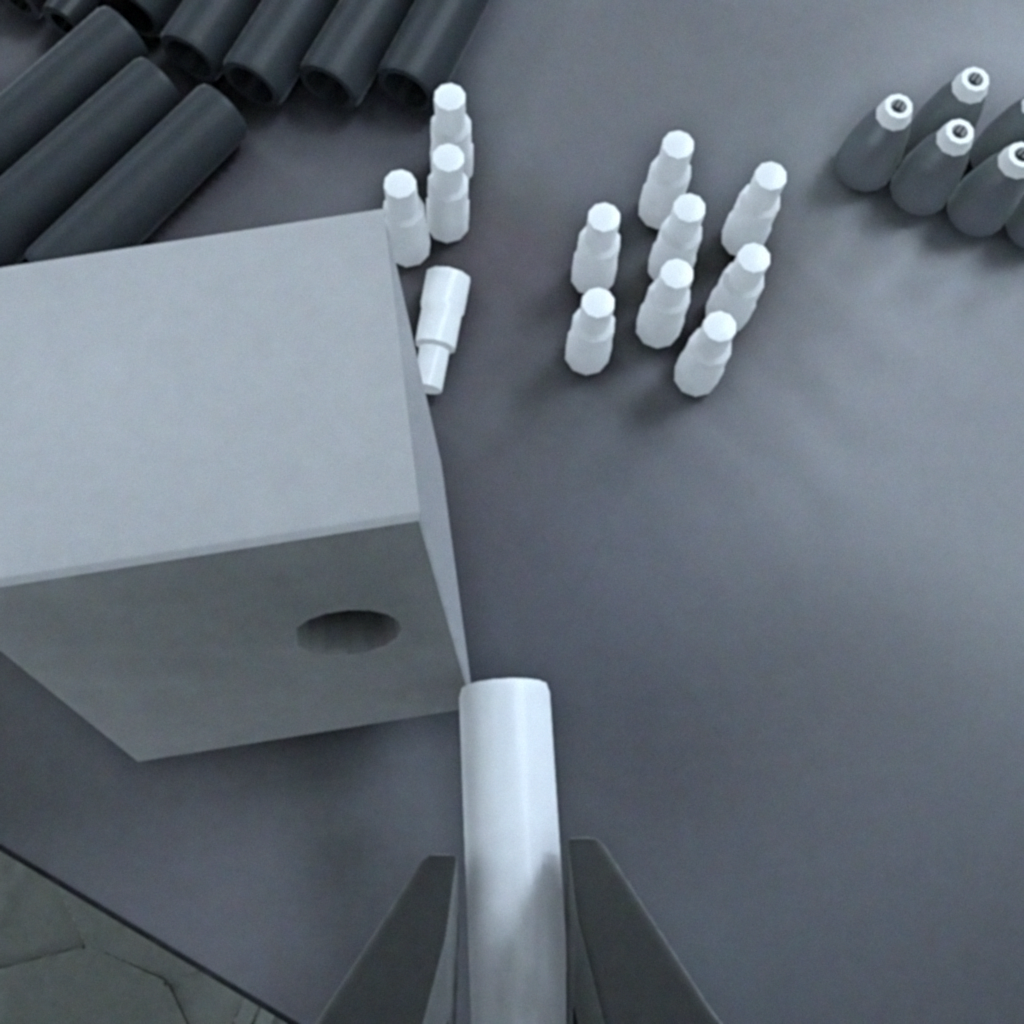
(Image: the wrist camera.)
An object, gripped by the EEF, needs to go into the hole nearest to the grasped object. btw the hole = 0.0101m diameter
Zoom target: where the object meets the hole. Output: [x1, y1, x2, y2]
[140, 410, 710, 980]
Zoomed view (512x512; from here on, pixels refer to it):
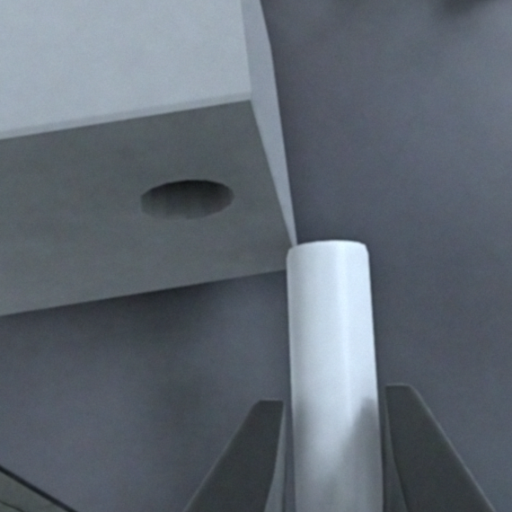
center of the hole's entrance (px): (186, 200)
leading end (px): (327, 248)
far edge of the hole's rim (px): (191, 219)
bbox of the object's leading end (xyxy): [286, 240, 367, 256]
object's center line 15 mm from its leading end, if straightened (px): (346, 377)
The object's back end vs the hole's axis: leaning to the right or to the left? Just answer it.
left
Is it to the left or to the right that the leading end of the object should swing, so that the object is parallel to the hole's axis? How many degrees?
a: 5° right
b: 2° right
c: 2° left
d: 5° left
d
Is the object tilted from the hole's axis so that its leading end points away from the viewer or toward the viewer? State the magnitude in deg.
10° toward
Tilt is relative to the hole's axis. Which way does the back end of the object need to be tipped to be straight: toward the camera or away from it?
The back end needs to be tipped toward the camera.
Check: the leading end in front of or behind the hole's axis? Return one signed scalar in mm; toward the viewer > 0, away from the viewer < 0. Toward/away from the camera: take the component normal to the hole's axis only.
-12.7
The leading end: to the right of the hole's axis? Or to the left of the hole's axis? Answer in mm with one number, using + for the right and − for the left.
14.9
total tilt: 11°
